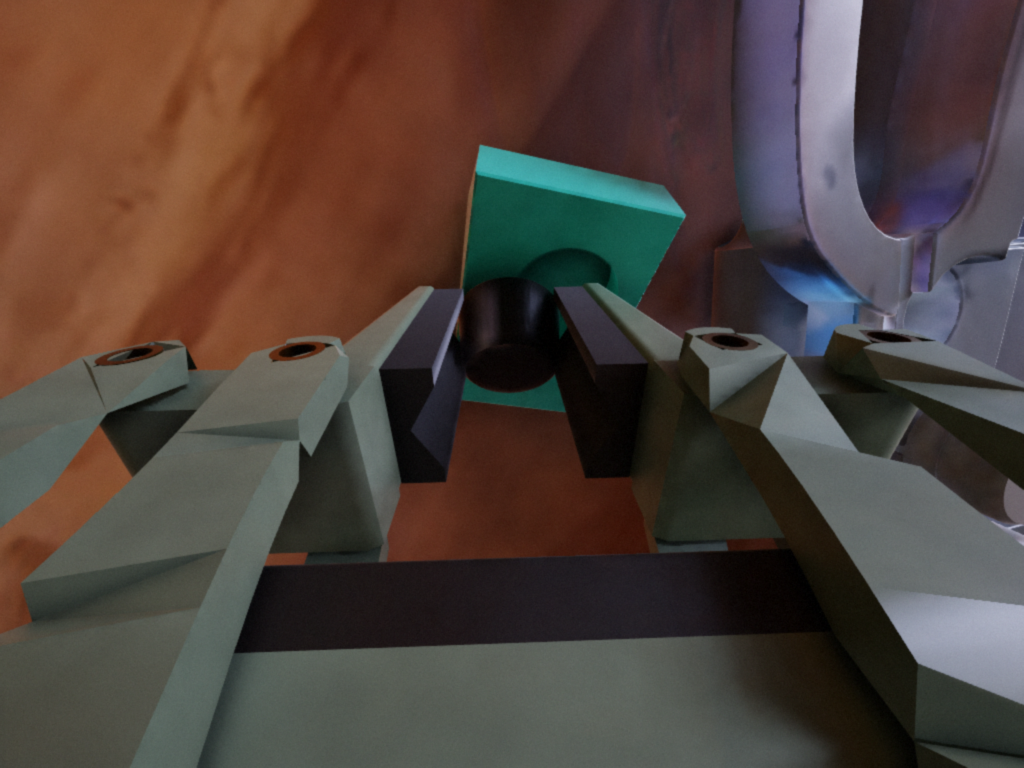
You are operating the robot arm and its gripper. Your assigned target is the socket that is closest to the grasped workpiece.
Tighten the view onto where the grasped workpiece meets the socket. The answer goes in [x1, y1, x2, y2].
[320, 110, 690, 480]
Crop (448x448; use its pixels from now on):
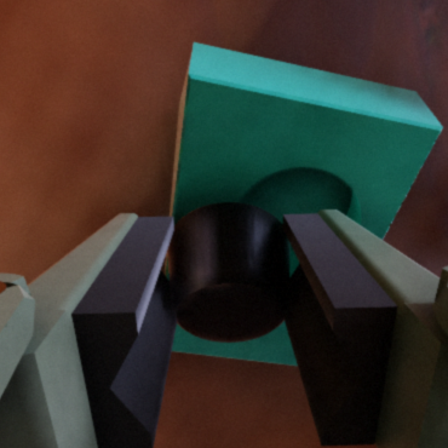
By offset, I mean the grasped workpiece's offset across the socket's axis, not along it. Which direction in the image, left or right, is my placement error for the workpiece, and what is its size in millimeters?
Left, 16 mm
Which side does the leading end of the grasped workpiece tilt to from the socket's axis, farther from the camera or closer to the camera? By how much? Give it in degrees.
11 degrees closer
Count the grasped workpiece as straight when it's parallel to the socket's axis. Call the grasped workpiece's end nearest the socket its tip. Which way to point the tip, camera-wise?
Away from the camera.
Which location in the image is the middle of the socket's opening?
(295,228)
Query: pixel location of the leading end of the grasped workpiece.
(228,247)
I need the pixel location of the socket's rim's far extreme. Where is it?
(296,277)
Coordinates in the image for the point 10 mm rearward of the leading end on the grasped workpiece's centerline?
(229,280)
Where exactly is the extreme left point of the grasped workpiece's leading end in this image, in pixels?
(168,253)
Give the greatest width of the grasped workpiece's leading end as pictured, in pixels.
122
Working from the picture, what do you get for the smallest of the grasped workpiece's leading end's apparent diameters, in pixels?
83
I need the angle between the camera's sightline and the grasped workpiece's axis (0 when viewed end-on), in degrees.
48
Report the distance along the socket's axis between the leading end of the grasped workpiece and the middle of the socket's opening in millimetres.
7 mm
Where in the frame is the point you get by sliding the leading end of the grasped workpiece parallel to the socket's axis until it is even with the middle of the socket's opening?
(228,229)
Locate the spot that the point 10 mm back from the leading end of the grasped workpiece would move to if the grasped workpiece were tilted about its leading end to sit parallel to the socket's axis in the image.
(228,274)
